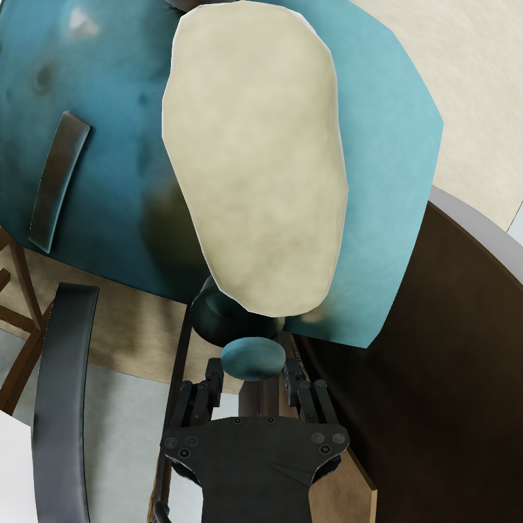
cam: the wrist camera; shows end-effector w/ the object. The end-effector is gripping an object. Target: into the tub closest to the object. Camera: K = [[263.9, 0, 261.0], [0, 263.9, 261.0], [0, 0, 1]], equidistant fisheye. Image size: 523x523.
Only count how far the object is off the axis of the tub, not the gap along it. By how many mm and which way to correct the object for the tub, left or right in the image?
11.9 mm left
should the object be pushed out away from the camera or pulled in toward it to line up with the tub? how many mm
pulled in toward the camera, 4.1 mm
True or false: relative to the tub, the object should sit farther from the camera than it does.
False
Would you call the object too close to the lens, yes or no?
No
